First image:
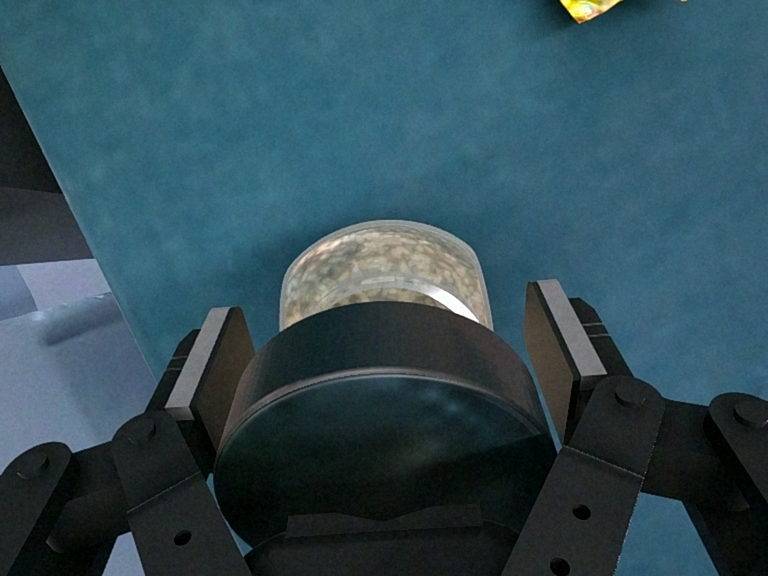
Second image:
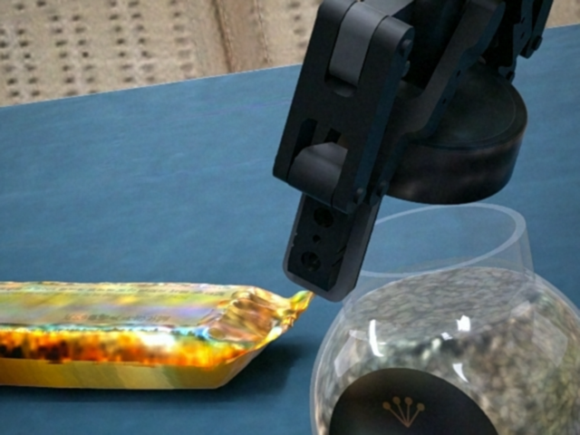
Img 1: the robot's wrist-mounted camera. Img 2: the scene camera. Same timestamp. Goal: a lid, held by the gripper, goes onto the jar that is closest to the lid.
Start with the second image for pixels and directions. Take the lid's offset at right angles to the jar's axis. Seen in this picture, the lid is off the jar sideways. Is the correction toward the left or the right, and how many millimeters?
Toward the right, 0.8 mm
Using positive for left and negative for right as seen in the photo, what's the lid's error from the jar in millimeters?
+0.8 mm
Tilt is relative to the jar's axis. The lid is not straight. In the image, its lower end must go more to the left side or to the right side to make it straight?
right
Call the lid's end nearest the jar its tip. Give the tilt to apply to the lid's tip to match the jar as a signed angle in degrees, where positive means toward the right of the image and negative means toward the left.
+23°
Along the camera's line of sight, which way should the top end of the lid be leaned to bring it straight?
Away from the camera
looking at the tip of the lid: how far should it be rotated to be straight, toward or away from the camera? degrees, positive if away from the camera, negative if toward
-16°
